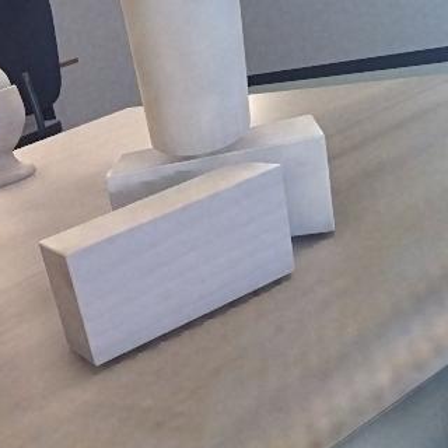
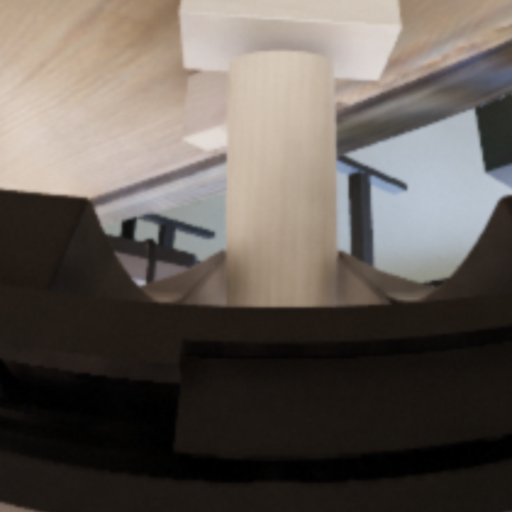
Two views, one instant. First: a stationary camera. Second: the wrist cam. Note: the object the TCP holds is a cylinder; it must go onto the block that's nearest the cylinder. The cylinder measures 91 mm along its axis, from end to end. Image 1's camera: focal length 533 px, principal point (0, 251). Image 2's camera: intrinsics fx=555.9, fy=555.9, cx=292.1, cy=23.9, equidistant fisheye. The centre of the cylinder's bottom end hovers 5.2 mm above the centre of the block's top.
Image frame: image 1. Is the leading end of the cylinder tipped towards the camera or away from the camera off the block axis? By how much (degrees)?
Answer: away, 17°
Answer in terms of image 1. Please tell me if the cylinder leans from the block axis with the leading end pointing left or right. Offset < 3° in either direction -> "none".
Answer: none
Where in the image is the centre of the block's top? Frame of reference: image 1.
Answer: (206, 145)
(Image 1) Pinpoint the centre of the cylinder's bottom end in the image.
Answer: (199, 130)
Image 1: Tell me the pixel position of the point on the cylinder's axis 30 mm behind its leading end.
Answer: (184, 38)
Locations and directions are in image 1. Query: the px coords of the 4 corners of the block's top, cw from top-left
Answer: (120, 153), (312, 113), (325, 133), (103, 176)
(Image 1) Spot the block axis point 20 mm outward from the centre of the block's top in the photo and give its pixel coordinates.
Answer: (196, 82)
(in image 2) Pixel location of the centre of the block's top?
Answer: (287, 50)
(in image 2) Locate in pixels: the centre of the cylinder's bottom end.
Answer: (281, 65)
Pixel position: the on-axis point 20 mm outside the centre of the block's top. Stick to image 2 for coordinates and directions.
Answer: (286, 111)
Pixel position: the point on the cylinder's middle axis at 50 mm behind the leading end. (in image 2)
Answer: (281, 243)
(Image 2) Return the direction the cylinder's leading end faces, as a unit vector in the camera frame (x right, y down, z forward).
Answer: [0.00, -0.94, 0.34]
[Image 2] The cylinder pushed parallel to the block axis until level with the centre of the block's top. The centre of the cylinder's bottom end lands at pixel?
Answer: (281, 50)
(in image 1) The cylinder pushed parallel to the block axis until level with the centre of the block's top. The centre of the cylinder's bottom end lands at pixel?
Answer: (201, 146)
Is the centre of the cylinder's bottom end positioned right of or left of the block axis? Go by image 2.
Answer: left
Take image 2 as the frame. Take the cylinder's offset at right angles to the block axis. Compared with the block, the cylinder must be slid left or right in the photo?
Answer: Right
